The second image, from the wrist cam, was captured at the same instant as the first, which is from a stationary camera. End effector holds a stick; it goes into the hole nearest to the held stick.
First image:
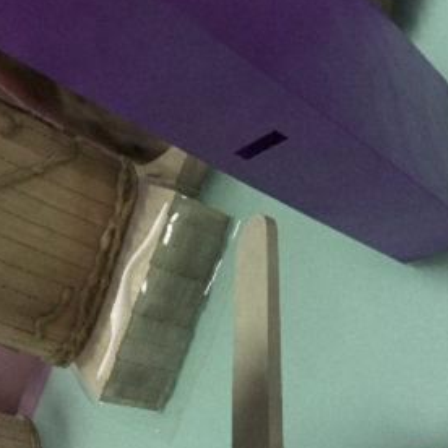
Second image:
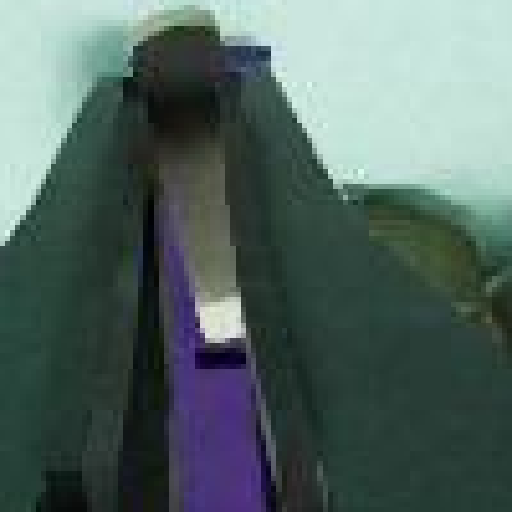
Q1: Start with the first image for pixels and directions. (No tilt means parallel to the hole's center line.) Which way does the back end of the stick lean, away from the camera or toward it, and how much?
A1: Toward the camera, 9 degrees.

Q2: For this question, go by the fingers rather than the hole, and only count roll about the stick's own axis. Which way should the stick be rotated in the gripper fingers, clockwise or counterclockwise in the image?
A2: Clockwise

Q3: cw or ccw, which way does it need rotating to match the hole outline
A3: cw

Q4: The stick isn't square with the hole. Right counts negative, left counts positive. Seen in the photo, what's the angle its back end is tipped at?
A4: -3°

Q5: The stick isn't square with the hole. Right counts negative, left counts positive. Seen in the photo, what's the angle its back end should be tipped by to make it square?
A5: 3°

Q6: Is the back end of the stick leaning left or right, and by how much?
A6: Right, 3°
